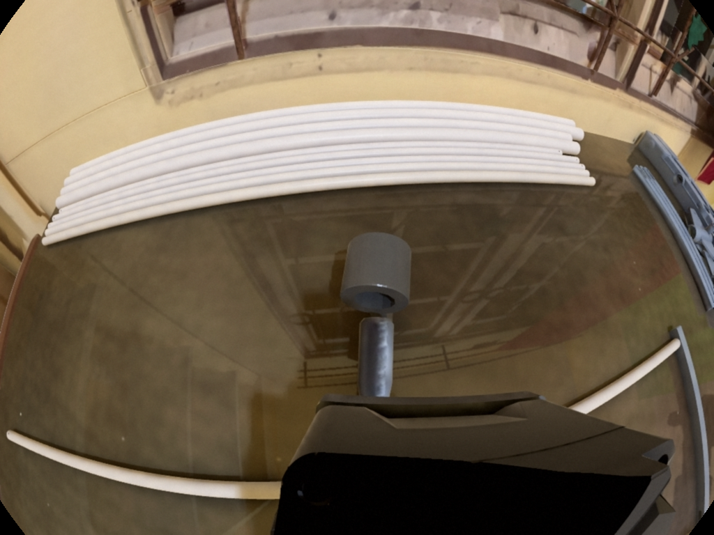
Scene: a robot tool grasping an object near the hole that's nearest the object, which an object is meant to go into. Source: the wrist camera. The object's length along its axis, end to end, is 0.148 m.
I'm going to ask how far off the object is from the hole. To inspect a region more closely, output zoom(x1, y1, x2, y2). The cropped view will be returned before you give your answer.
zoom(320, 250, 480, 410)
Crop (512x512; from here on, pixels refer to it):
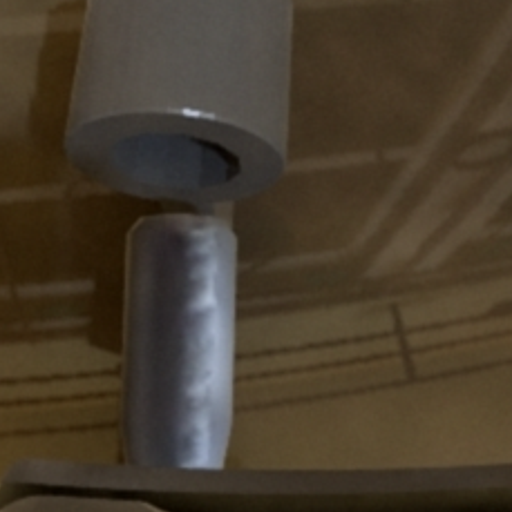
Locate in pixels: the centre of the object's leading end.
(181, 219)
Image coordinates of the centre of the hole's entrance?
(173, 162)
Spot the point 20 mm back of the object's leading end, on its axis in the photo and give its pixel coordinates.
(179, 348)
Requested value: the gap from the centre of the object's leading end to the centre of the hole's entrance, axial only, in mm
8.7
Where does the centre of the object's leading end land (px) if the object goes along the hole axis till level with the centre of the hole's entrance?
(187, 168)
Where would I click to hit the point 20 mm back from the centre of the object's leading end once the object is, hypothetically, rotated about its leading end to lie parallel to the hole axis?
(168, 344)
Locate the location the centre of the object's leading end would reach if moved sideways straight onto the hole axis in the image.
(168, 213)
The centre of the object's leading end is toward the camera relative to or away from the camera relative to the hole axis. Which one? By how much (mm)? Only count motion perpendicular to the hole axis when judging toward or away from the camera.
1.9 mm away
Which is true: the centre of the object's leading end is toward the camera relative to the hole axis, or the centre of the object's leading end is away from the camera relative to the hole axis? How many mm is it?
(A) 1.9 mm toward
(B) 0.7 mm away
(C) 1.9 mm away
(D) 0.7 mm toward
C
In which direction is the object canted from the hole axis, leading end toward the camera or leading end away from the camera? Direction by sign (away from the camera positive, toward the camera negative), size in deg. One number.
-13
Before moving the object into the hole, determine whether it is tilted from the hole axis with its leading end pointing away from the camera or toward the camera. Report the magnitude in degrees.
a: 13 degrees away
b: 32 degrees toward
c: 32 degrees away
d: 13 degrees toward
d
